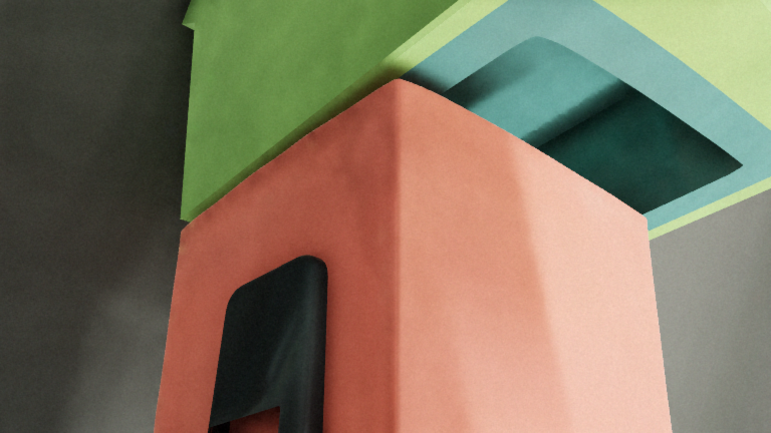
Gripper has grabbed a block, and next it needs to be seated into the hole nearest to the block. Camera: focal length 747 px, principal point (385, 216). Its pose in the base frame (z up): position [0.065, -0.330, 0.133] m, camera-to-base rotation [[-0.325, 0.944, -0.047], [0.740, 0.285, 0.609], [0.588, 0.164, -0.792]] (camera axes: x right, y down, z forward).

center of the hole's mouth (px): (508, 189)
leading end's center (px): (406, 222)
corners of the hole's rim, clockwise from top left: (272, 211), (550, 17), (746, 167), (484, 286)
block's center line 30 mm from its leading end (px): (407, 375)
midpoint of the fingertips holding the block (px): (434, 310)
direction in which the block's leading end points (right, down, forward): [0.01, -0.86, 0.51]
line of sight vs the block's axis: 60°
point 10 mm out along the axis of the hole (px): (516, 234)
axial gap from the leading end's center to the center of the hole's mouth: 5.6 mm
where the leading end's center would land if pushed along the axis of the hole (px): (404, 197)
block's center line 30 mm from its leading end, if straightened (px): (421, 376)

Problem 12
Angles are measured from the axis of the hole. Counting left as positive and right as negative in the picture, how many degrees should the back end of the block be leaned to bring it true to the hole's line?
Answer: -4°

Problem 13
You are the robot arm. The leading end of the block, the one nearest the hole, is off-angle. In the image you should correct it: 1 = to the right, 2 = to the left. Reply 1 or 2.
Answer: 2

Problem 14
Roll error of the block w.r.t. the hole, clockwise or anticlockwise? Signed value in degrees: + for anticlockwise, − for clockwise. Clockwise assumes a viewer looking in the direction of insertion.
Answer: 0

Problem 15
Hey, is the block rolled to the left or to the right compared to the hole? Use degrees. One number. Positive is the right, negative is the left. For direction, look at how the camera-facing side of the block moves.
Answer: 0

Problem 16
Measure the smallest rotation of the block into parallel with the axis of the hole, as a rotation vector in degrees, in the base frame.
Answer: [-2, -2, 3]

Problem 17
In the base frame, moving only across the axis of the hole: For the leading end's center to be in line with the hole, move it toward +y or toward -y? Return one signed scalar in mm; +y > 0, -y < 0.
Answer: 14.5

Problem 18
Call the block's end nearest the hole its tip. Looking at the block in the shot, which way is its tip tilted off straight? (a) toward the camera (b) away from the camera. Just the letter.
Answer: b

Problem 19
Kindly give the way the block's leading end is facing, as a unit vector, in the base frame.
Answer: [-0.84, 0.07, -0.54]

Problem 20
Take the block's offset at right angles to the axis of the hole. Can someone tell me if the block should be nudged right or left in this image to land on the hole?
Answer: It should be nudged right.
